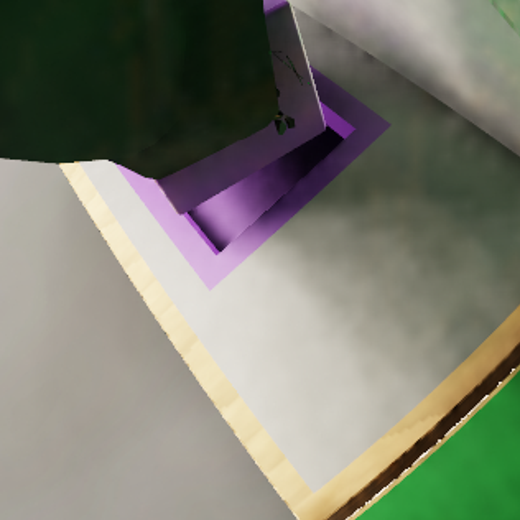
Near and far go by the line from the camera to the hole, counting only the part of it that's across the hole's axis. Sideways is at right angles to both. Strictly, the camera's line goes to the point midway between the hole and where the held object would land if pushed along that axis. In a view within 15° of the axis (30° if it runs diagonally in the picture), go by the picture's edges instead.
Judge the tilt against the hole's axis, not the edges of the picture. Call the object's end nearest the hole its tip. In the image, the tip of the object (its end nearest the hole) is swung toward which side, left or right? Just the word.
left

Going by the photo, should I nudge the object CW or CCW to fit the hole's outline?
Nudge it 7° CCW.

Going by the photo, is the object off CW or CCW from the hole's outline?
It's off 7° CW.
